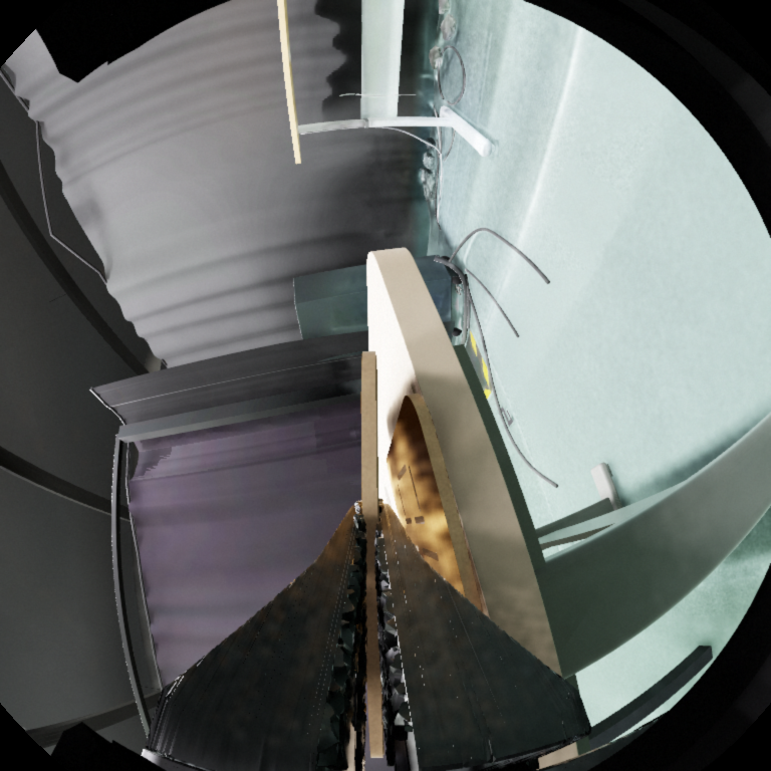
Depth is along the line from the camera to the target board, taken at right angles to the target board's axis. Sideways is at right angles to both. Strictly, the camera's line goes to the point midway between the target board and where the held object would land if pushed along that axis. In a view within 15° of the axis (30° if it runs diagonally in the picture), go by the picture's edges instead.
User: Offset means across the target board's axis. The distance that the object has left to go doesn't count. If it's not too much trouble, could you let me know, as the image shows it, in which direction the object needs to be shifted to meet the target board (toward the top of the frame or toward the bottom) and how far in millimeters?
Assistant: Toward the bottom of the frame, 19 mm
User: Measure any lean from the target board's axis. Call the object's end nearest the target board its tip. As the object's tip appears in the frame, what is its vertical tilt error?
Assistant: Tip tilted down
